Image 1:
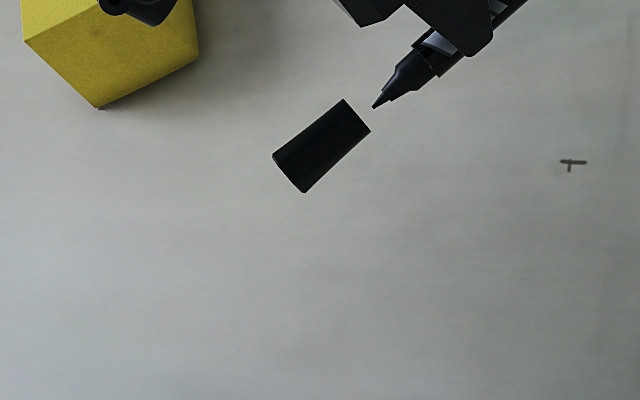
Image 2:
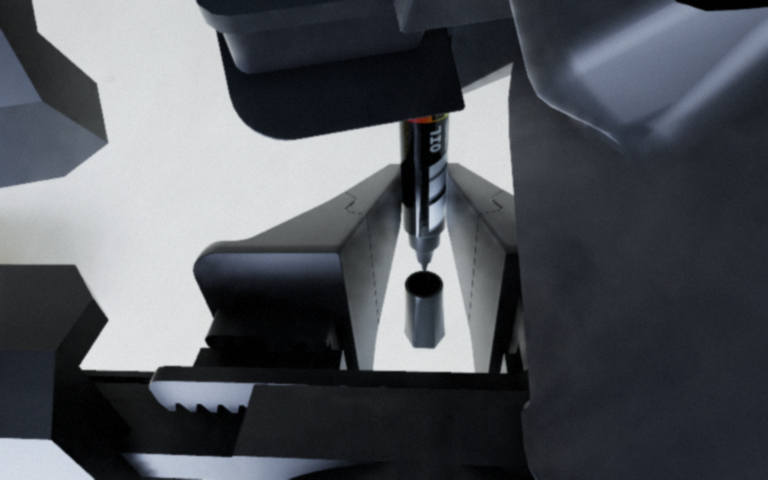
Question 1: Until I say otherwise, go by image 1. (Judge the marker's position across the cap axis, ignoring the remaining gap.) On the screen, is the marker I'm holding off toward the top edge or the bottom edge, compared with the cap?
bottom
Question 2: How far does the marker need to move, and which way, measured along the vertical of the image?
2 mm toward the top
